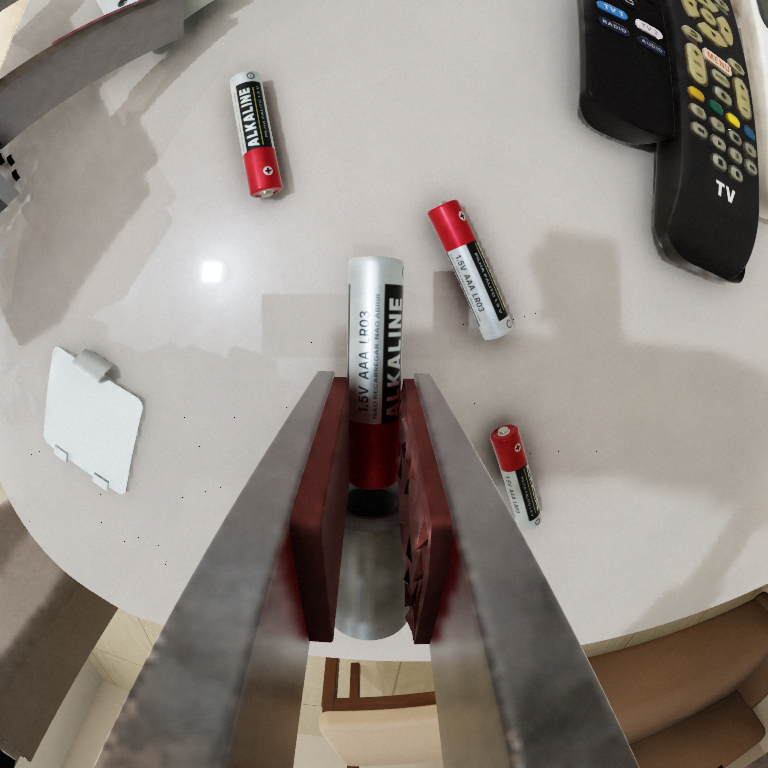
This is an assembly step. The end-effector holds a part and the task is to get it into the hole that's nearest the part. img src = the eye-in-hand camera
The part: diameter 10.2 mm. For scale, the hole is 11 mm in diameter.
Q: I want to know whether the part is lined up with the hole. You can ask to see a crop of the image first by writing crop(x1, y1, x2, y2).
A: crop(210, 290, 470, 550)
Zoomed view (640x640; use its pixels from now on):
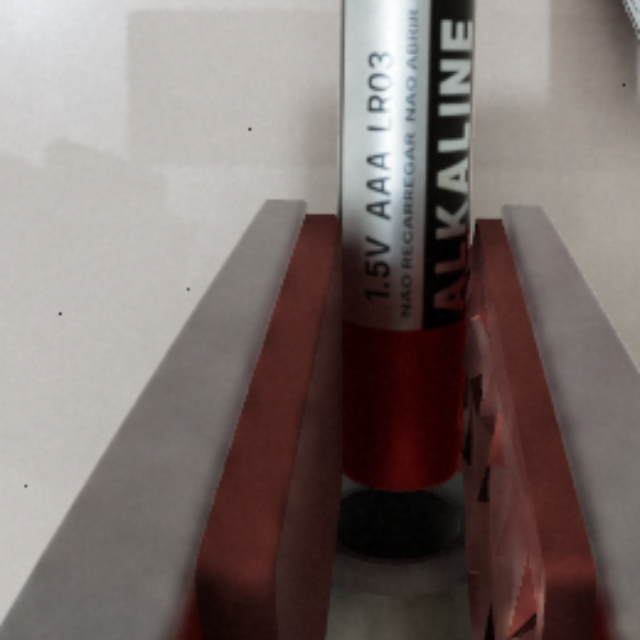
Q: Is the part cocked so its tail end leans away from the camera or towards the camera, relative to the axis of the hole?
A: Away
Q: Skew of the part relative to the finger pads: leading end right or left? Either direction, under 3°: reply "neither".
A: neither
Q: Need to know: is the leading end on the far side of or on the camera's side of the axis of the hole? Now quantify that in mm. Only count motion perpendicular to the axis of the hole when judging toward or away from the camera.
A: Far side, 2.2 mm
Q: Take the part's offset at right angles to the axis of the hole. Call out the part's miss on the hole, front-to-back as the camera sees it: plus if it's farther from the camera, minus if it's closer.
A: +2.2 mm
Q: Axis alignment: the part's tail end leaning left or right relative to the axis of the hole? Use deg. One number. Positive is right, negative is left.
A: 0
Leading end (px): [398, 477]
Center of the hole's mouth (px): [394, 520]
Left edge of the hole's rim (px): [327, 519]
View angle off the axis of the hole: 56°
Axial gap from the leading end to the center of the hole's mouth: 2.9 mm
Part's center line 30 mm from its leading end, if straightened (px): [407, 116]
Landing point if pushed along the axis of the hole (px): [398, 506]
